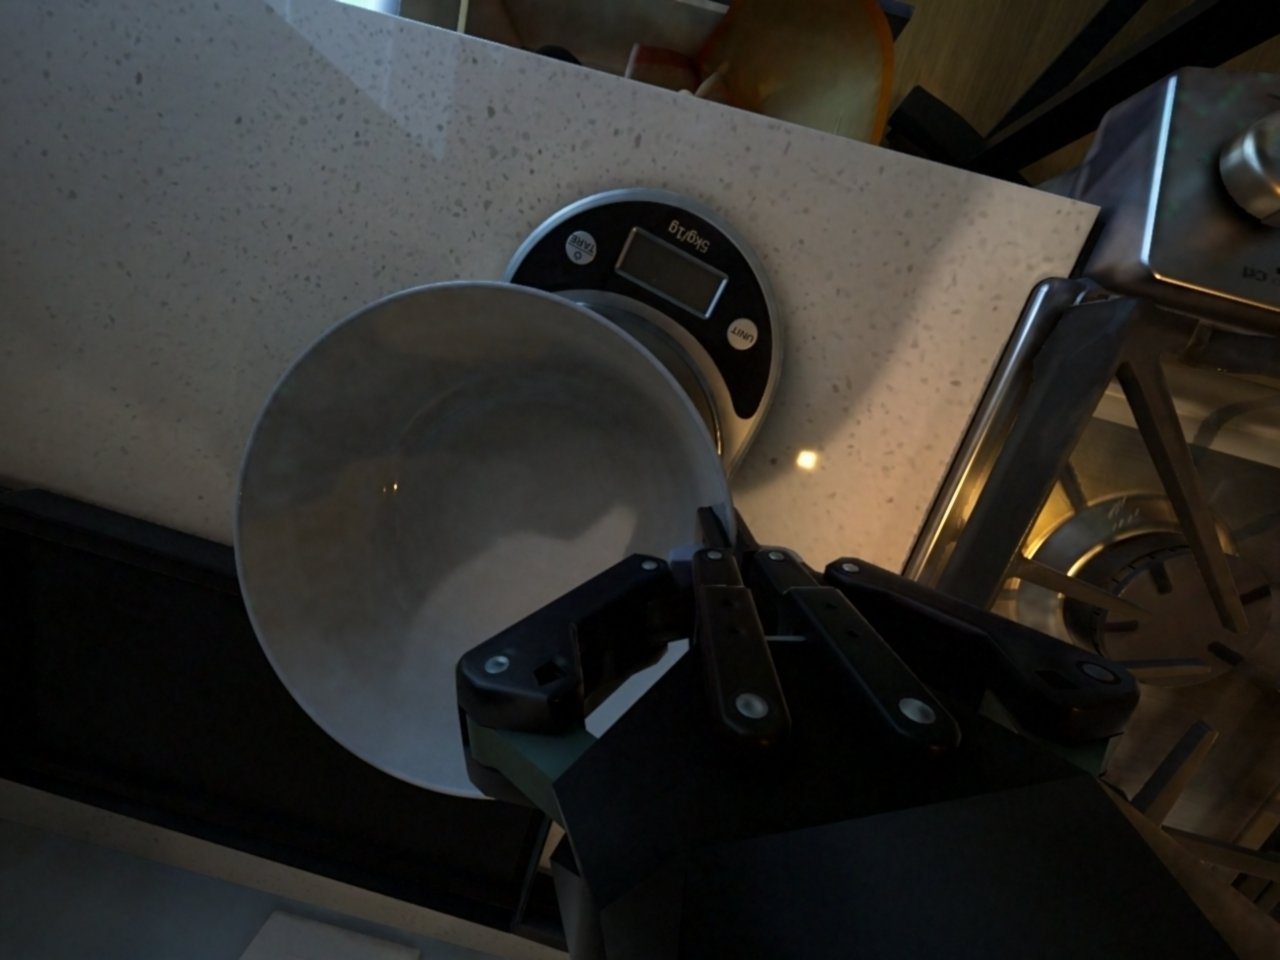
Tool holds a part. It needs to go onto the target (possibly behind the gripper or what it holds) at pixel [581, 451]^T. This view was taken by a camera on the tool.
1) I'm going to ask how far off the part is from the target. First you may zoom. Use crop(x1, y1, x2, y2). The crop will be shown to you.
crop(90, 220, 820, 950)
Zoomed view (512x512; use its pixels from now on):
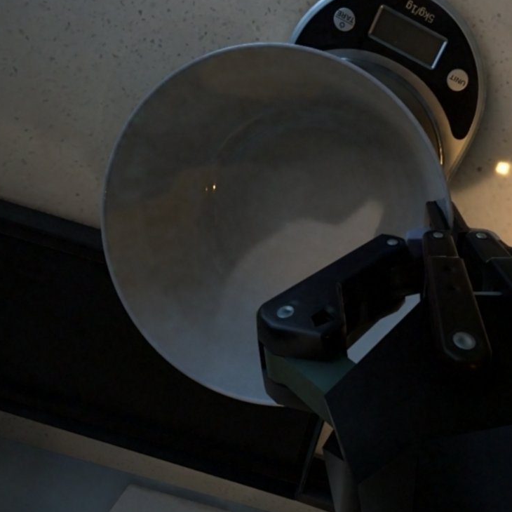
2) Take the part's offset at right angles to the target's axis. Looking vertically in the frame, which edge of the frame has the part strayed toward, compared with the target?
The bottom edge
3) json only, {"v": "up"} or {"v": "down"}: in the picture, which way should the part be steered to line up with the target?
{"v": "up"}
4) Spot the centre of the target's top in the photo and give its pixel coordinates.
(344, 162)
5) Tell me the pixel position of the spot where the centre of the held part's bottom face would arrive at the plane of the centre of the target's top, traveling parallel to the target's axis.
(320, 201)
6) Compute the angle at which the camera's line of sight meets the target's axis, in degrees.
15.3 degrees
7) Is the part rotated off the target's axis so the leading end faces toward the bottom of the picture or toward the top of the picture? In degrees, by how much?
Down, 10.0 degrees
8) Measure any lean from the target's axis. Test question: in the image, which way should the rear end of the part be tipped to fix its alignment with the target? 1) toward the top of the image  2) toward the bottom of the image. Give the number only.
2
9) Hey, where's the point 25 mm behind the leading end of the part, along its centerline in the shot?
(300, 215)
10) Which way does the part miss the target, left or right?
left
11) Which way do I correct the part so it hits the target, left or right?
right
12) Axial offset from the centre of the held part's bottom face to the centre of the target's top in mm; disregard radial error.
Hard to tell from this far: roughly 10 to 34 mm. A closer look would help.
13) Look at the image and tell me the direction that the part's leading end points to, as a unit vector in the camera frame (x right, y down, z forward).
[0.09, -0.07, 0.99]
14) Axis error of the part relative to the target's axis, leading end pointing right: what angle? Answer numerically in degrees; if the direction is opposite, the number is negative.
1.5
